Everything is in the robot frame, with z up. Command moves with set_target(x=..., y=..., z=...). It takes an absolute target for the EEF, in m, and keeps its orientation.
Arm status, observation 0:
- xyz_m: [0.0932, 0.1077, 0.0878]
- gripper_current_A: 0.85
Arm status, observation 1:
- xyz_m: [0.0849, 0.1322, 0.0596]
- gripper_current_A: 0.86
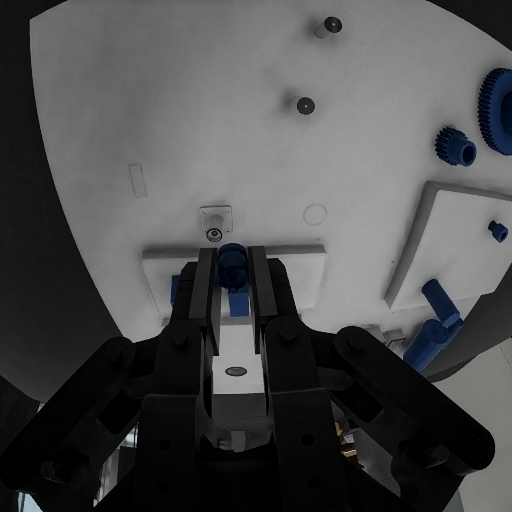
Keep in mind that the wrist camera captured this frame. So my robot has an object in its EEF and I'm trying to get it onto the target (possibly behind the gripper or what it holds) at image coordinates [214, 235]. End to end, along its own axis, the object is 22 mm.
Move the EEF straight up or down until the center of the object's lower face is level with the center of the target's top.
set_target(x=0.0849, y=0.1322, z=0.0382)
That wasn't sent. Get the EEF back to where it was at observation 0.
set_target(x=0.0932, y=0.1077, z=0.0878)
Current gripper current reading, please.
0.86 A
